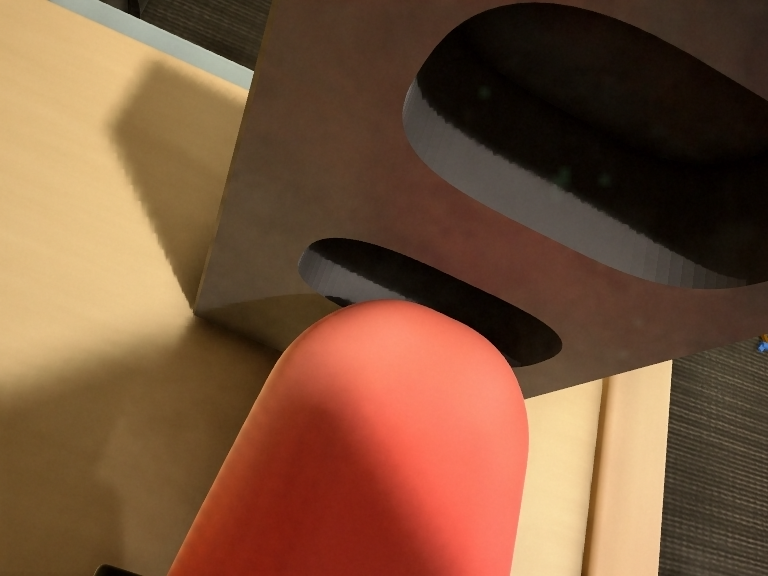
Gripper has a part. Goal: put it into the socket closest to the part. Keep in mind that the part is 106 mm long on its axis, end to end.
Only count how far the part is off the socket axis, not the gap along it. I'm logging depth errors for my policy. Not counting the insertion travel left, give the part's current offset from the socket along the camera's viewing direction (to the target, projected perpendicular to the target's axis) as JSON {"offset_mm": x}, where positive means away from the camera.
{"offset_mm": -3.2}
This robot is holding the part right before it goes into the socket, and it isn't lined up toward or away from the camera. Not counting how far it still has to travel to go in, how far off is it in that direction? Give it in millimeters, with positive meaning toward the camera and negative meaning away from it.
+3.2 mm
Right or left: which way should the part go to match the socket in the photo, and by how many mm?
Left, 0.8 mm
